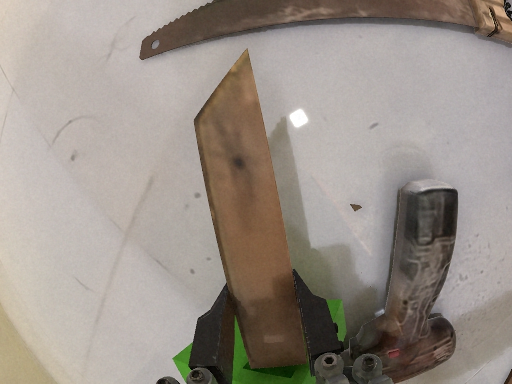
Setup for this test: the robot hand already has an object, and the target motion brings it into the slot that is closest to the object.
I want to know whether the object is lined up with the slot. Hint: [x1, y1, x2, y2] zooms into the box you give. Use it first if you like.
[140, 154, 370, 384]
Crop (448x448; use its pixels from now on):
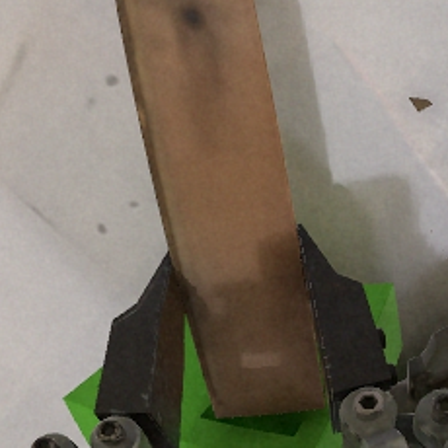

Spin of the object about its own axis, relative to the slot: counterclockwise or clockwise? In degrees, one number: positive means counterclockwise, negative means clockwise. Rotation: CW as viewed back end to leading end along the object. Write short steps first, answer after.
Across its leading end, its midline runs from [217, 412] to [324, 399]
Matched to the slot, that would run from [225, 397] to [320, 415]
So it's rolled about 26° counterclockwise
So: 26

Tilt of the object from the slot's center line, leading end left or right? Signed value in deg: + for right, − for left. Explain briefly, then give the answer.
Leading end at [270, 407]
50 mm back along its center line: [242, 275]
If it were straight, that would be at [230, 279]
The difference has a component of 12.1 px right
At about 3.67 px/mm, that's 12.1 / 3.67 = 3.3 mm
Its back end leans asin(3.3 / 50) = 4° that way, so its leading end points left
So: -4

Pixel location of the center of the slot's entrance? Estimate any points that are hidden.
[251, 417]

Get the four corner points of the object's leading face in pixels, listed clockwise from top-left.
[219, 403], [323, 390], [325, 408], [216, 421]

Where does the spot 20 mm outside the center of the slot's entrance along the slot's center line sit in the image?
[235, 373]

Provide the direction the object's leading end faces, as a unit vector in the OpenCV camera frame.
[0.19, 0.98, 0.04]

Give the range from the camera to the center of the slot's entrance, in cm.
16.7 cm

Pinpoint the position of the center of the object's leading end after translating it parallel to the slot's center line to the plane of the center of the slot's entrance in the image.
[273, 414]
